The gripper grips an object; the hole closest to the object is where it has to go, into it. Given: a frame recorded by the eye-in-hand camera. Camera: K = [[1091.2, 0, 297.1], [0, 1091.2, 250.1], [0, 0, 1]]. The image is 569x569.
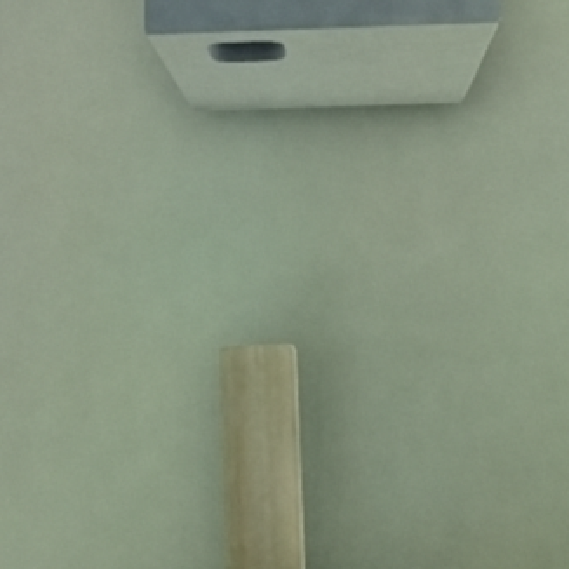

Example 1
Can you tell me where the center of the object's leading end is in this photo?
(257, 345)

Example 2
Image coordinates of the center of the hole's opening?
(247, 51)

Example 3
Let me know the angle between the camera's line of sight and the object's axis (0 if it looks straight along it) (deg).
89°

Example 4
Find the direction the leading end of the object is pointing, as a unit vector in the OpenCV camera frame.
[-0.04, -0.99, 0.10]

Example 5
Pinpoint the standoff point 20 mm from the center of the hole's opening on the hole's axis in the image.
(251, 239)

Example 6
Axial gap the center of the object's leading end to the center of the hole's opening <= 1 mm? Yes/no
No

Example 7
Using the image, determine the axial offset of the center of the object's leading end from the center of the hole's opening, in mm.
31.1 mm

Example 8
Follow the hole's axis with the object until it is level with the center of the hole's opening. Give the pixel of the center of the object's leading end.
(251, 45)

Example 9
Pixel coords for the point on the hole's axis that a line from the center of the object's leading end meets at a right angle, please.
(253, 345)

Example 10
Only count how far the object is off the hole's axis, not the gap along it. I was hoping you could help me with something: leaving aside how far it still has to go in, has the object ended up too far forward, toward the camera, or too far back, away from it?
forward

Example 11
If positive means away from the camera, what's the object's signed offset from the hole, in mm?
-2.4 mm
